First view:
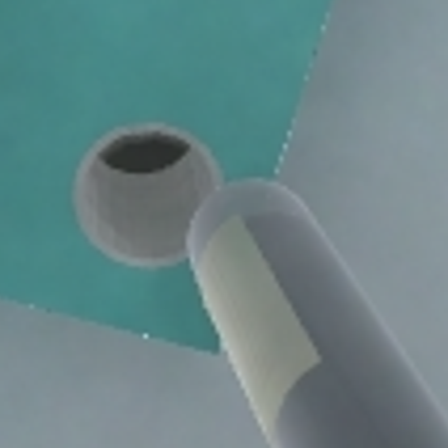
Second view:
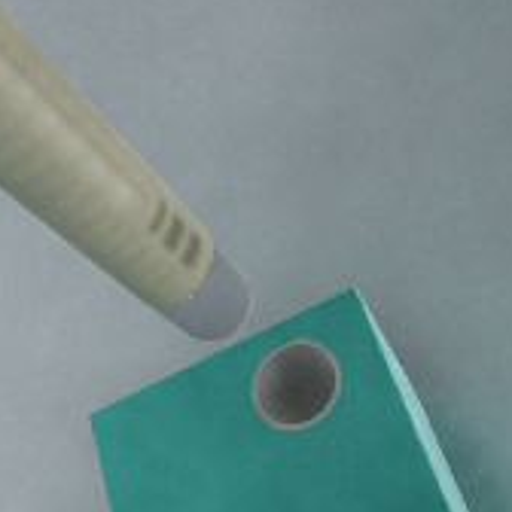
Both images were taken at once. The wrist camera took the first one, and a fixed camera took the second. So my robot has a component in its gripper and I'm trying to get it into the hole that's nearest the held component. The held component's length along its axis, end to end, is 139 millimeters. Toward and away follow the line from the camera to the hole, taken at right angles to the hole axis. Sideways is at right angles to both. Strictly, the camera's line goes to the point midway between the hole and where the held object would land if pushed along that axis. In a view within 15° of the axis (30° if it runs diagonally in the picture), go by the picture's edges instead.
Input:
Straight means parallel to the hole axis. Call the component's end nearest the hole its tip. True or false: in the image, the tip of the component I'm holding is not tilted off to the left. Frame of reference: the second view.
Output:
True
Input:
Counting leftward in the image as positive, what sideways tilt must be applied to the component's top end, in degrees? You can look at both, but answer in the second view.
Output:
-2°
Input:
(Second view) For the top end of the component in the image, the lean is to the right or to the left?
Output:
left
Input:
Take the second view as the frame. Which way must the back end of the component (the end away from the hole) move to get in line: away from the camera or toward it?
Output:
Toward it
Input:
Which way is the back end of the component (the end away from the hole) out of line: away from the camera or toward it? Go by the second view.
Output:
Away from the camera
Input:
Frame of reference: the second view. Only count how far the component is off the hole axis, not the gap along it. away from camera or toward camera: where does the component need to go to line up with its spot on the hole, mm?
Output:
toward camera, 6.8 mm
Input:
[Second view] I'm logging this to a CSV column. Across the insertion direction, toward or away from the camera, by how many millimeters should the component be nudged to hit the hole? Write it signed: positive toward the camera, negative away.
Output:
6.8
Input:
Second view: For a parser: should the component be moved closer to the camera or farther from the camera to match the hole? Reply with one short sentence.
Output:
It should be moved closer to the camera.
